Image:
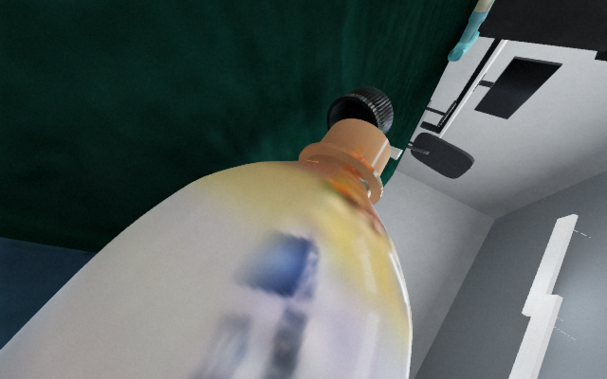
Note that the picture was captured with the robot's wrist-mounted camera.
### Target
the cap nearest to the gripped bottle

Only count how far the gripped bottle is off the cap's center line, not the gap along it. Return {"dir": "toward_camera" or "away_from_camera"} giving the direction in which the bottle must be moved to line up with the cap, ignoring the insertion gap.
{"dir": "away_from_camera"}
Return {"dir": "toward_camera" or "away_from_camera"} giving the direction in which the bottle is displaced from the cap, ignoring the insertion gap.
{"dir": "toward_camera"}
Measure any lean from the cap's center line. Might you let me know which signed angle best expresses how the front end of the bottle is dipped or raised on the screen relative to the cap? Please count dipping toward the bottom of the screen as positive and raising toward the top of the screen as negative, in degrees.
-13°
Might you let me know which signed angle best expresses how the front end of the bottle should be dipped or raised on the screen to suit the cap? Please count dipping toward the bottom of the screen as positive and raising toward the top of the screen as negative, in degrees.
+13°
